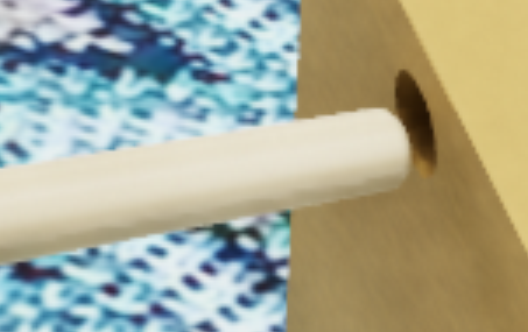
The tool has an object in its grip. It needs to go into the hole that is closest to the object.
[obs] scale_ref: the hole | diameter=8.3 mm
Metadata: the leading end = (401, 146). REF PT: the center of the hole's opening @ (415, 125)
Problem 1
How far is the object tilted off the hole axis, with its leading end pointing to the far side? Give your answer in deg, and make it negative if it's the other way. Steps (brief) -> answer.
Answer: If it were straight, the object would be seen about 74° from end-on
It's seen about 72° from end-on
Its rear end leans 74 - 72 = 2° to the near side, so its leading end points to the far side
Final answer: 2
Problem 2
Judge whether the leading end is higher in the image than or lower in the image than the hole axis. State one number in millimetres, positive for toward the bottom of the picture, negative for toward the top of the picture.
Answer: 1.3
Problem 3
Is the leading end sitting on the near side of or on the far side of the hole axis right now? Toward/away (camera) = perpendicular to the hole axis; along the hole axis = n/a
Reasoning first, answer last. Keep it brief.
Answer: Leading end at (401, 146), hole at (415, 125)
Gap along the axis ≈ 2.7 mm
Pushed straight in, it lands at (436, 138)
Its miss has a component of 17.0 px to the near side
Scale that way ≈ 3.93 px/mm
Offset = 17.0 / 3.93 = 4.3 mm
Final answer: Near side
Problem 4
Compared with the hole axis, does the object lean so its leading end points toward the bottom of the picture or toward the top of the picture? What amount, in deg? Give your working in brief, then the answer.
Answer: Leading end at (401, 146)
20 mm back along its center line: (118, 195)
If it were straight, that would be at (119, 208)
The difference has a component of 12.8 px toward the top of the picture
At about 14.85 px/mm, that's 12.8 / 14.85 = 0.9 mm
Its rear end leans asin(0.9 / 20) = 3° that way, so its leading end points toward the bottom of the picture
Final answer: Down, 3°
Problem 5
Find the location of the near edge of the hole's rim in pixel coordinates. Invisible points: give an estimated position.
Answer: (431, 121)
